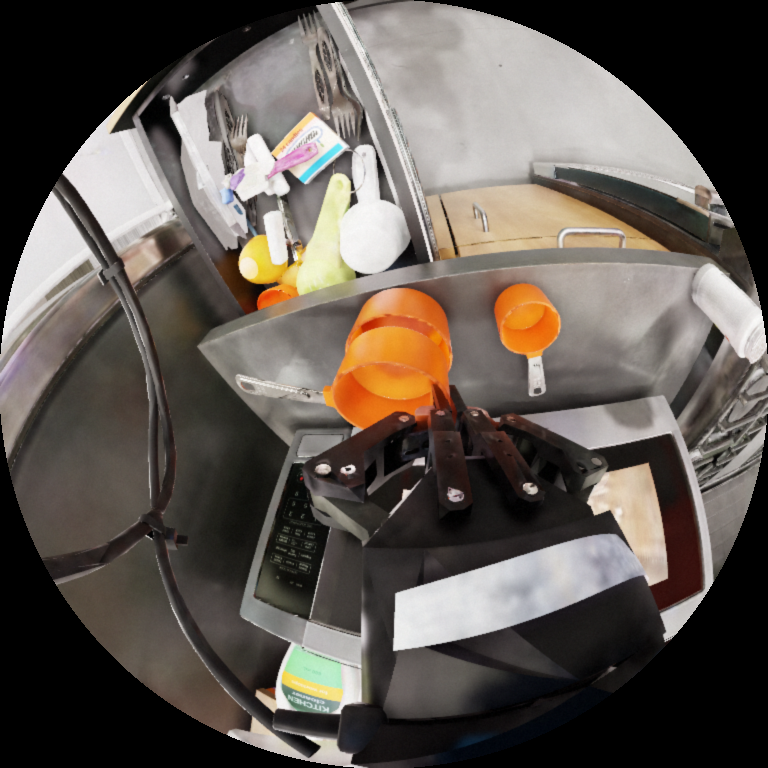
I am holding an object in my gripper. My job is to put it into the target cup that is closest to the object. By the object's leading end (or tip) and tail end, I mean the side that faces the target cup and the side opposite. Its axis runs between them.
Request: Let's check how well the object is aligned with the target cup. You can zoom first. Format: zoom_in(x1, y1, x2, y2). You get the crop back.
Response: zoom_in(290, 210, 530, 450)
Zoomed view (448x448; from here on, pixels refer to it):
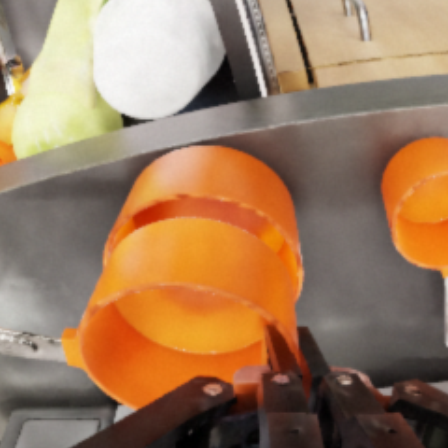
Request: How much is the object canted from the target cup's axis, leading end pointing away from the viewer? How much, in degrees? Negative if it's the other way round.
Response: 0
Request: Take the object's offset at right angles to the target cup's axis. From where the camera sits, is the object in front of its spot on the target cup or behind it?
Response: in front
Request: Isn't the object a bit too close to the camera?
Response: Yes
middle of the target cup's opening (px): (201, 278)
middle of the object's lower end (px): (197, 292)
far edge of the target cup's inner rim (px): (191, 339)
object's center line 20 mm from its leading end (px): (190, 333)
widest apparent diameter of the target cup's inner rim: 190 px
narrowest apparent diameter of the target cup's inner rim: 139 px
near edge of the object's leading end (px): (209, 216)
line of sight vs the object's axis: 45°
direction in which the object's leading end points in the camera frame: [0.14, -0.74, 0.66]
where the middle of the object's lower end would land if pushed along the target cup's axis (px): (205, 245)
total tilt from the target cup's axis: 0°
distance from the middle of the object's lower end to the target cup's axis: 19.2 mm
